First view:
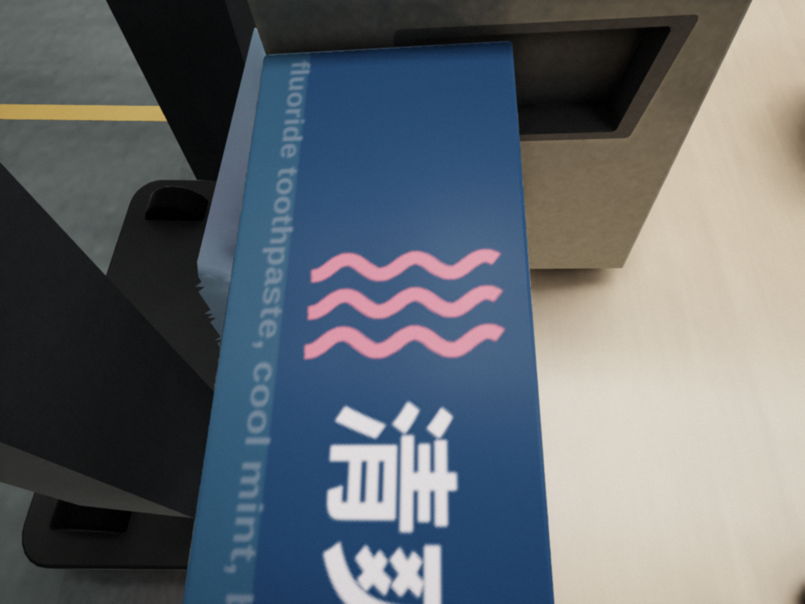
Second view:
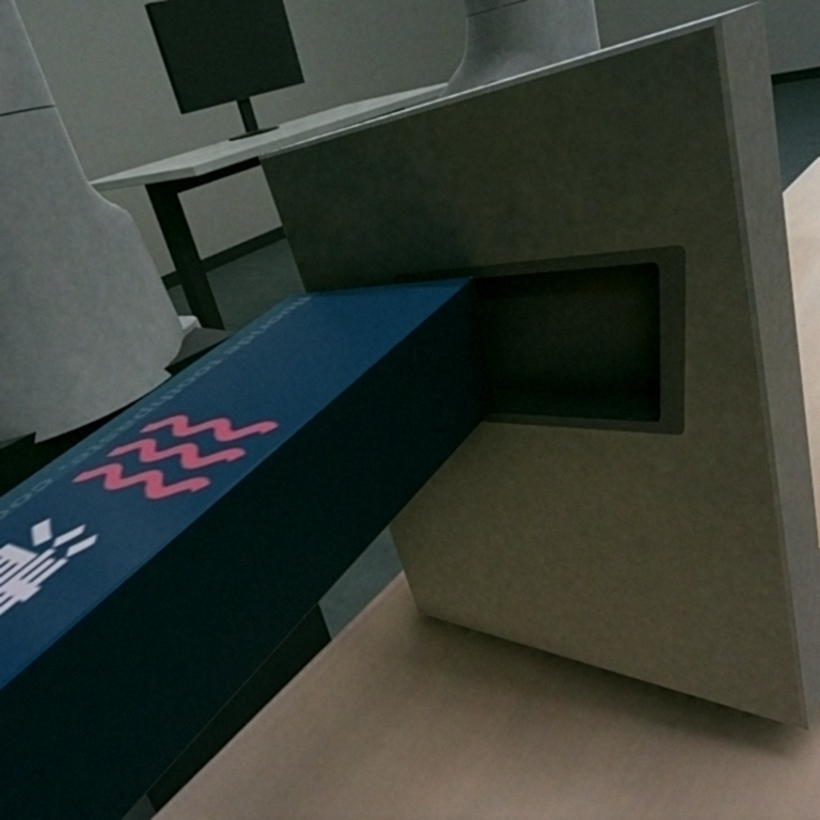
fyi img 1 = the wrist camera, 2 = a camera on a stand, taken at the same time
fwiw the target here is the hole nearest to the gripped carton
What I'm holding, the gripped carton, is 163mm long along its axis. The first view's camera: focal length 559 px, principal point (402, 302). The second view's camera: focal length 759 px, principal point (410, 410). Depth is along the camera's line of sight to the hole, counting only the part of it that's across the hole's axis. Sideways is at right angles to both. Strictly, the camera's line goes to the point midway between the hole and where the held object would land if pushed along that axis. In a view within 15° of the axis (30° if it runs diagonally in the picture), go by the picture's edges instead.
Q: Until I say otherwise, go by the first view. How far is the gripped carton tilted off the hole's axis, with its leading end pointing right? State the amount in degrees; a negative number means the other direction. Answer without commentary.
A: -1
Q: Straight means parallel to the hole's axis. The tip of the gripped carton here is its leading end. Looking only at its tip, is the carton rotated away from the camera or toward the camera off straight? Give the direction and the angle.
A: Toward the camera, 5°
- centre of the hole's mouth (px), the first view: (522, 88)
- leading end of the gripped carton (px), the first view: (383, 95)
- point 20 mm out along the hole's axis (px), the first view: (527, 154)
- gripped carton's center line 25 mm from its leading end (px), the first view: (378, 186)
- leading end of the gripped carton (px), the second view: (388, 345)
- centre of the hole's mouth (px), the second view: (525, 348)
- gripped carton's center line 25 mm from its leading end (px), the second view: (311, 407)
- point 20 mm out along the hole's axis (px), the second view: (465, 395)
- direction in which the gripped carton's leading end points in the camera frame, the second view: [0.58, -0.53, 0.62]
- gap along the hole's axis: 3.3 mm
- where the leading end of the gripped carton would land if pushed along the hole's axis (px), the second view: (398, 339)
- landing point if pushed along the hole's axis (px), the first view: (384, 85)
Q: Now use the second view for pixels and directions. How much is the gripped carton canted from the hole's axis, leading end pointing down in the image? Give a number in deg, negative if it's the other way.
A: -5
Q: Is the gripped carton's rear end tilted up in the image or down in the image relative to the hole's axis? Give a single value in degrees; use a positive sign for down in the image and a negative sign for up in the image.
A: +5
